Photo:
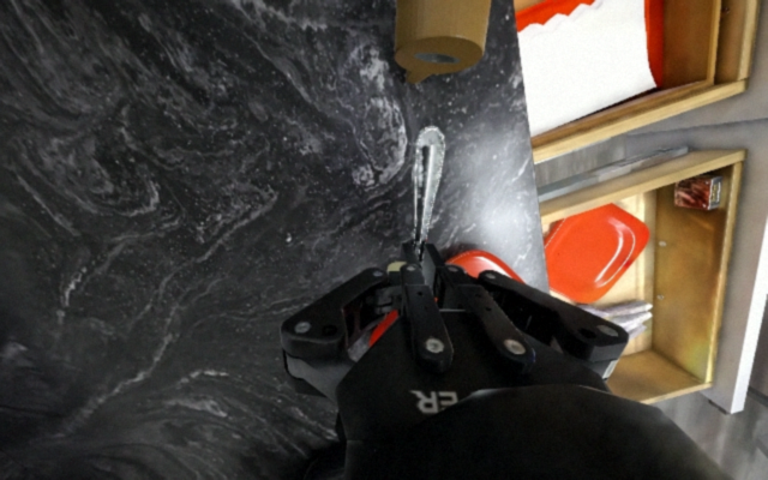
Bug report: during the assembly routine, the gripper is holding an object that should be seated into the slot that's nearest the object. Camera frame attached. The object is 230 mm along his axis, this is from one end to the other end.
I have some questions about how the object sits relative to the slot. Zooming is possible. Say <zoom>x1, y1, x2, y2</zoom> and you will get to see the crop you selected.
<zoom>320, 10, 560, 250</zoom>
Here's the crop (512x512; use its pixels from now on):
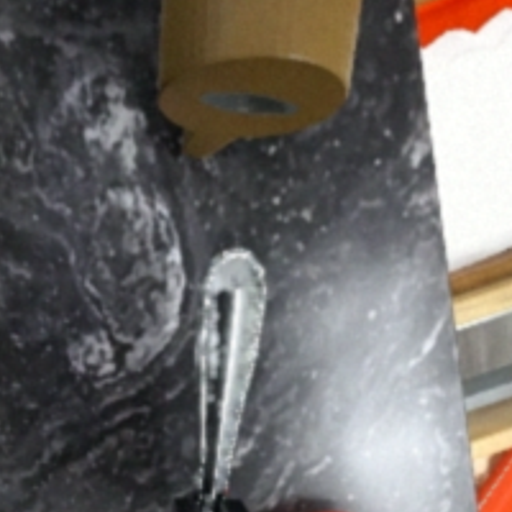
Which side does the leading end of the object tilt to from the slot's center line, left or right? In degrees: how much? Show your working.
Leading end at (238, 247)
50 mm back along its center line: (219, 424)
If it were straight, that would be at (222, 426)
The difference has a component of 2.7 px left
At about 3.26 px/mm, that's 2.7 / 3.26 = 0.8 mm
Its tail end leans asin(0.8 / 50) = 1° that way, so its leading end points right
Answer: right, 1°
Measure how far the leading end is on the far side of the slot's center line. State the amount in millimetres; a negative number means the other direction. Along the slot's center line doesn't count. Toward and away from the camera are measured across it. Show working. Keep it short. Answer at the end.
Leading end at (238, 247), slot at (249, 104)
Gap along the axis ≈ 32.5 mm
Pushed straight in, it lands at (250, 108)
Its miss has a component of 4.1 px away from the camera
Scale that way ≈ 1.69 px/mm
Offset = 4.1 / 1.69 = 2.4 mm
Answer: 2.4
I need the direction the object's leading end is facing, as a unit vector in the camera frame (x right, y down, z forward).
[0.04, -0.93, -0.36]
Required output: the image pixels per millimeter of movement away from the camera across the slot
1.7
